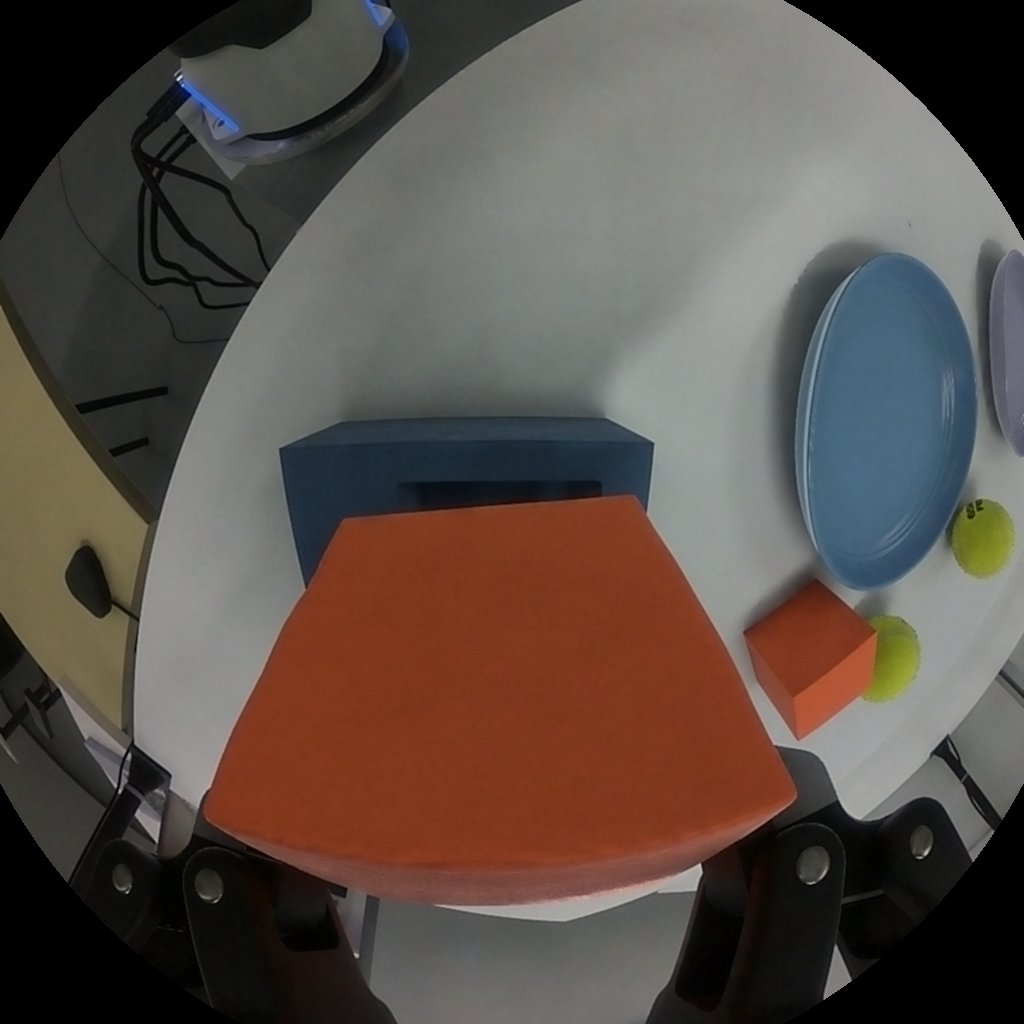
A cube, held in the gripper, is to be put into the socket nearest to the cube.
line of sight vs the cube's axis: 45 deg
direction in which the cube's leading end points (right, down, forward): [-0.04, -0.50, 0.86]
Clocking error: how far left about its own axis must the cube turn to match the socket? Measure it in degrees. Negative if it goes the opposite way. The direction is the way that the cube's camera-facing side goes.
-5
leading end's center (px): [499, 618]
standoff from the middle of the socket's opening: 32 mm
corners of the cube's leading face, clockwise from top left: [342, 516], [635, 492], [610, 680], [410, 694]
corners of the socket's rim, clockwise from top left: [396, 482], [602, 480], [584, 650], [417, 652]
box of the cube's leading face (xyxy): [342, 492, 635, 694]
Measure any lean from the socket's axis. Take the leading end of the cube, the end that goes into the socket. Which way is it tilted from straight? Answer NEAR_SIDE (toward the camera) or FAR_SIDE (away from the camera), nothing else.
NEAR_SIDE
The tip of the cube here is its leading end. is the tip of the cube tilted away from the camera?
no
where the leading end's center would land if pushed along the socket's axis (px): [498, 557]
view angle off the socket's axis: 30 deg
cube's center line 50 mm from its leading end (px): [507, 830]
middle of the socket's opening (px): [500, 577]
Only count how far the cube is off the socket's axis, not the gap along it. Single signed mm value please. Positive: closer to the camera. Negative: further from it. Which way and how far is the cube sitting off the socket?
7
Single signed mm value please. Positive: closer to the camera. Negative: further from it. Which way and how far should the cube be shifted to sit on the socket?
-7
